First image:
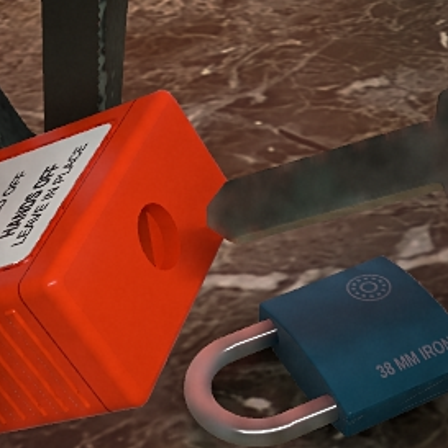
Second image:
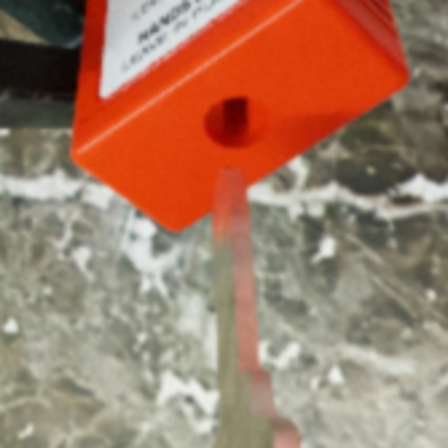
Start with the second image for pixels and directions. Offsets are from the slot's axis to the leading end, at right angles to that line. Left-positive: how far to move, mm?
-1.6 mm
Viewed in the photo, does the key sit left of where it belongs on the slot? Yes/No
Yes
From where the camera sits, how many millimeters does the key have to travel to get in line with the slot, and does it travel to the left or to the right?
1.6 mm, to the right
